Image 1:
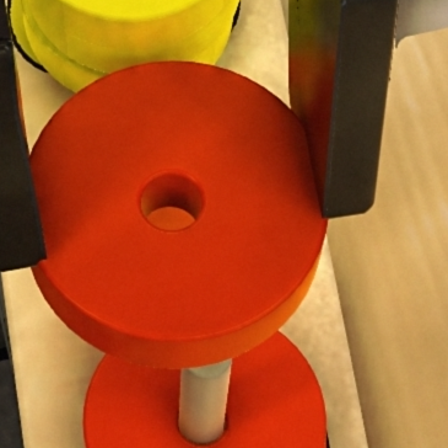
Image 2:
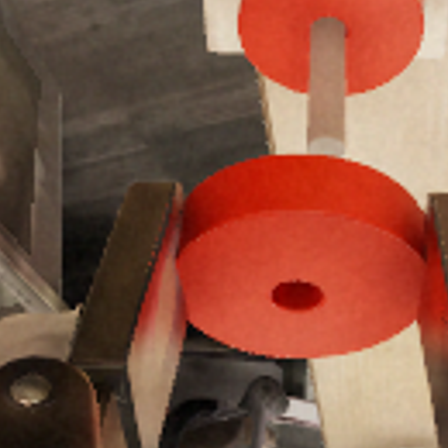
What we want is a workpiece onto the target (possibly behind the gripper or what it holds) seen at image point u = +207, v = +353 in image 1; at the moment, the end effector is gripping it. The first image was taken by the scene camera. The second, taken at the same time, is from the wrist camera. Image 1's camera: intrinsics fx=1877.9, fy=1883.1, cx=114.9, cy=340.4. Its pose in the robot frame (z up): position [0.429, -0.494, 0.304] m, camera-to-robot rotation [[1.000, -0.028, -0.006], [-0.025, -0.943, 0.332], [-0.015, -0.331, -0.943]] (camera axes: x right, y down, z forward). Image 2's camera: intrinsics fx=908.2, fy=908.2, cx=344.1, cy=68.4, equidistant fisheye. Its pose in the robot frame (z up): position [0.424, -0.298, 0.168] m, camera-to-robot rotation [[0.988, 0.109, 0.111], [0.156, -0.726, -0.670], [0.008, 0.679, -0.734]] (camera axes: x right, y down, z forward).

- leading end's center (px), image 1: [173, 230]
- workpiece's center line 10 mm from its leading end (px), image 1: [175, 196]
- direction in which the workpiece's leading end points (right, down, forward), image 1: [0.01, 0.35, 0.94]
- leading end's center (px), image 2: [301, 236]
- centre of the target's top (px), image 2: [326, 151]
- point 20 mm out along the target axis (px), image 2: [325, 245]
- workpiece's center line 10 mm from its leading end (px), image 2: [300, 293]
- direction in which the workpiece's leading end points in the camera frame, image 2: [-0.02, -0.67, 0.75]
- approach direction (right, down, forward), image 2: [-0.01, -0.68, 0.73]
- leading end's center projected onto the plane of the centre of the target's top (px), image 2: [305, 116]
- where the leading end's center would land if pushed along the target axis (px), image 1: [170, 300]

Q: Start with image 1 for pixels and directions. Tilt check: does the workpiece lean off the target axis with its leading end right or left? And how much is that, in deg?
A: 0°

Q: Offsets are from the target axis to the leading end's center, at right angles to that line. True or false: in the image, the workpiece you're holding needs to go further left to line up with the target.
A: False

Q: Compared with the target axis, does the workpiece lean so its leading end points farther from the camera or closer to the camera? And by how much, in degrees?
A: closer, 1°

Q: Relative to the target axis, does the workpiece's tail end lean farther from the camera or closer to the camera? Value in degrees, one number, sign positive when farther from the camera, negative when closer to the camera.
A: 1

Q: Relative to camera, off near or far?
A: Far

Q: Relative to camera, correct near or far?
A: Near
